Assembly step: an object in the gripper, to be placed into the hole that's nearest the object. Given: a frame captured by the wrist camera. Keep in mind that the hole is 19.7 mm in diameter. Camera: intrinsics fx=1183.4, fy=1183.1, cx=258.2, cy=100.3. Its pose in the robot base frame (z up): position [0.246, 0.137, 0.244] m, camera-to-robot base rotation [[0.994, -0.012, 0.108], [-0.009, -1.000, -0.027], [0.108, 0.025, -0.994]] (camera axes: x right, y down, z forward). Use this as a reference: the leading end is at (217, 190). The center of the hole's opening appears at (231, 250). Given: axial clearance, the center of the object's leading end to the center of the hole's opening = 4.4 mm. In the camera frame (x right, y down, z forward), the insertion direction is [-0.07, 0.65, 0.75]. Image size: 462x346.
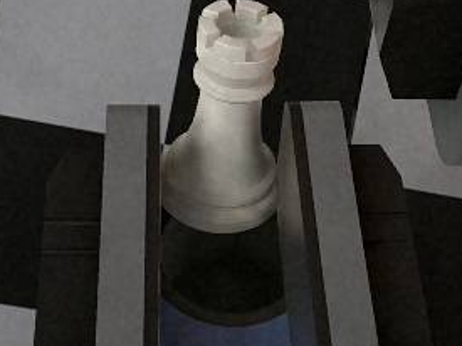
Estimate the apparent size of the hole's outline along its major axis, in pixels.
144 px
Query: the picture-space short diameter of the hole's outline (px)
120 px
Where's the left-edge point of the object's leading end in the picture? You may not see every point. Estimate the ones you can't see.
(155, 183)
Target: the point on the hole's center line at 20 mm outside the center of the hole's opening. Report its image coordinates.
(240, 160)
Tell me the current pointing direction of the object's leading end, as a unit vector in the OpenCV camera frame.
[-0.12, 0.76, 0.64]
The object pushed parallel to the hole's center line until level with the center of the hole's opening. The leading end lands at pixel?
(216, 209)
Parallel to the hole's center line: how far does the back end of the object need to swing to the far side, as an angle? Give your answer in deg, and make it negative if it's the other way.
-9.4
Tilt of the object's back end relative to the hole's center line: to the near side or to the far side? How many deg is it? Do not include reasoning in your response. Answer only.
far side, 9.4 degrees
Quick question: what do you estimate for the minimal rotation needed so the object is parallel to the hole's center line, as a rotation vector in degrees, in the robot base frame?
[9, -3, 2]
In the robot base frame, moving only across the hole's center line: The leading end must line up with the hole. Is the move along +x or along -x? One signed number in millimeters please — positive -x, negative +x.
-1.7
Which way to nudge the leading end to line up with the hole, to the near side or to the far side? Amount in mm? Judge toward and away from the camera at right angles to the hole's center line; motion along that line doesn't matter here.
near side, 6.7 mm
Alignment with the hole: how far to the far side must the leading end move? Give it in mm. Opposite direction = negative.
-6.7
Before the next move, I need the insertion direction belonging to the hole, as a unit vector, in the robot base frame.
[0.00, -0.67, -0.74]
